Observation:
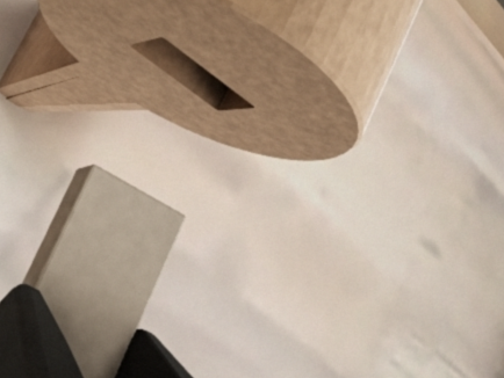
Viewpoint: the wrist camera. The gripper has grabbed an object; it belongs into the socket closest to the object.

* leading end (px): [132, 191]
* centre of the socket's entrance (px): [192, 76]
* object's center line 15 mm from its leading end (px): [93, 275]
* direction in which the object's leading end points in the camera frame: [0.40, -0.89, 0.23]
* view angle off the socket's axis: 69 deg
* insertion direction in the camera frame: [0.44, -0.88, 0.18]
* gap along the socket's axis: 22.0 mm
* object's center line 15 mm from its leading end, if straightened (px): [90, 275]
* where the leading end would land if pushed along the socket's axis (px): [189, 75]
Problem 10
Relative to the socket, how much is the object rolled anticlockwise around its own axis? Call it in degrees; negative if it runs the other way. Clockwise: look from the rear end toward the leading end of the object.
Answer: 8
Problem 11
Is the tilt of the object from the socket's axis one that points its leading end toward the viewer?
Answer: no
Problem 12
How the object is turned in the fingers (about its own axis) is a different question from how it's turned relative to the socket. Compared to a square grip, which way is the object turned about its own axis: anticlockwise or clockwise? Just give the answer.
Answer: anticlockwise
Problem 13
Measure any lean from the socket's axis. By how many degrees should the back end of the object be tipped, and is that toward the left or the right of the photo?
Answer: 2°, toward the left.
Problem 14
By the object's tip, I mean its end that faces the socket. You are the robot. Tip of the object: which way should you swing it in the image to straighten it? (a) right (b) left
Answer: a
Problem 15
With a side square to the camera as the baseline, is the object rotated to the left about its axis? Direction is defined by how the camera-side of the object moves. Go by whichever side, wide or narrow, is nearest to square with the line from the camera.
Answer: no
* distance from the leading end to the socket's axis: 0.5 mm
